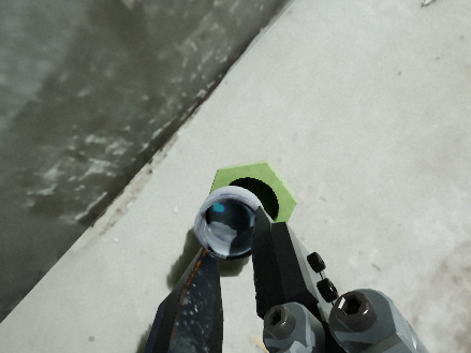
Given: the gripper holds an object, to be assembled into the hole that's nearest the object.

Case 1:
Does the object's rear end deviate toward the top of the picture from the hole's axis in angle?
No

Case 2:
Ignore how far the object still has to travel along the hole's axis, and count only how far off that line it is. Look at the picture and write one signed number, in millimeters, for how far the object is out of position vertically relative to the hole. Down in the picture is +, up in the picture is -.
+1.4 mm

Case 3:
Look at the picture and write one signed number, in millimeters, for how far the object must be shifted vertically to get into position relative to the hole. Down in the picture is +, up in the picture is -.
-1.4 mm

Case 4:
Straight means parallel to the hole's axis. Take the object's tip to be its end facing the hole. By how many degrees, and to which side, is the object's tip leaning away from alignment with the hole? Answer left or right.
4 degrees, left

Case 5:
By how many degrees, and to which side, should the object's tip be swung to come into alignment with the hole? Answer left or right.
4 degrees, right

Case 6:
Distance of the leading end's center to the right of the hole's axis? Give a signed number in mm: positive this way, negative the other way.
-5.6

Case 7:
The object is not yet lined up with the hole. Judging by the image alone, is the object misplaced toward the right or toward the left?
Toward the left

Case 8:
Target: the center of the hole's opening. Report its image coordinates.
(248, 208)

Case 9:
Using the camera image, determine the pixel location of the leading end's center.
(233, 216)

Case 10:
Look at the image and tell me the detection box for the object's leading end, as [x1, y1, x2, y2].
[201, 185, 264, 244]

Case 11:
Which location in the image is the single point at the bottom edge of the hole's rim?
(247, 237)

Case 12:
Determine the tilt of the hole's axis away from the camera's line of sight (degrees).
16°

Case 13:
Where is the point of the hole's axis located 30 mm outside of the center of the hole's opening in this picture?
(237, 226)

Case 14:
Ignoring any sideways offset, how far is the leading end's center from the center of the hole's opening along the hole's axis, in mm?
10.8 mm

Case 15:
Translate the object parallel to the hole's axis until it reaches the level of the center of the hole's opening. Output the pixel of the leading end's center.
(237, 210)

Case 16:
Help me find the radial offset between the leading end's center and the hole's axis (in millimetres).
5.8 mm
